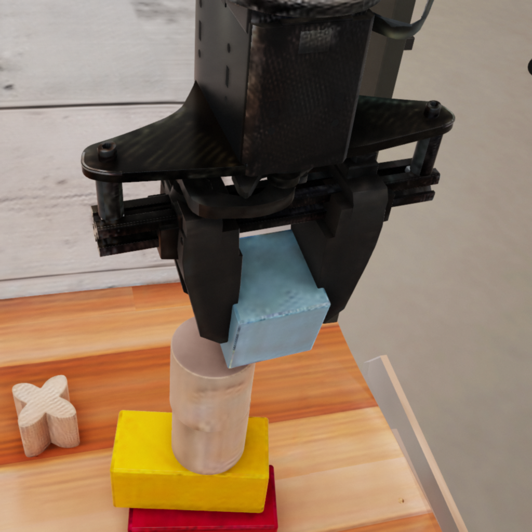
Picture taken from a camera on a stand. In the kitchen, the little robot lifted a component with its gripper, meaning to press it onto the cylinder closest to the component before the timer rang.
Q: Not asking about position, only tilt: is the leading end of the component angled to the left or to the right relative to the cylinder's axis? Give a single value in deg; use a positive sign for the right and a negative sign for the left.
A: -3
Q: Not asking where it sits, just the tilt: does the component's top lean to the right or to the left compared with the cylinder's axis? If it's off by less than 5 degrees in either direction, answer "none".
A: none
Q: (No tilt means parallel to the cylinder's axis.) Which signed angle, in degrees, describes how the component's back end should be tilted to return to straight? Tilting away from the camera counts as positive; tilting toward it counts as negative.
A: +11°
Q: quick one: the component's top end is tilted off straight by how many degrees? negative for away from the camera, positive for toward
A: +11°
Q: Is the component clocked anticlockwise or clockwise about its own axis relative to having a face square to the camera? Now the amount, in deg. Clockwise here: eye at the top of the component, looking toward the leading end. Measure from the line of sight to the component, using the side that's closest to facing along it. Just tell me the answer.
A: Anticlockwise, 30 degrees
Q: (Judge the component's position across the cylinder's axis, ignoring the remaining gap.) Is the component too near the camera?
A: No
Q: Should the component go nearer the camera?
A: Yes
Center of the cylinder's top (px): (214, 343)
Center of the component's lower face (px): (256, 321)
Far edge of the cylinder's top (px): (218, 312)
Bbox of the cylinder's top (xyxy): [170, 312, 257, 377]
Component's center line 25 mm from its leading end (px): (267, 278)
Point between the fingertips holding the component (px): (261, 305)
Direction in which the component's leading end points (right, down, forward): [-0.15, 0.59, 0.80]
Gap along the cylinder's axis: 8.0 mm
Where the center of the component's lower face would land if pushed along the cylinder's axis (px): (254, 337)
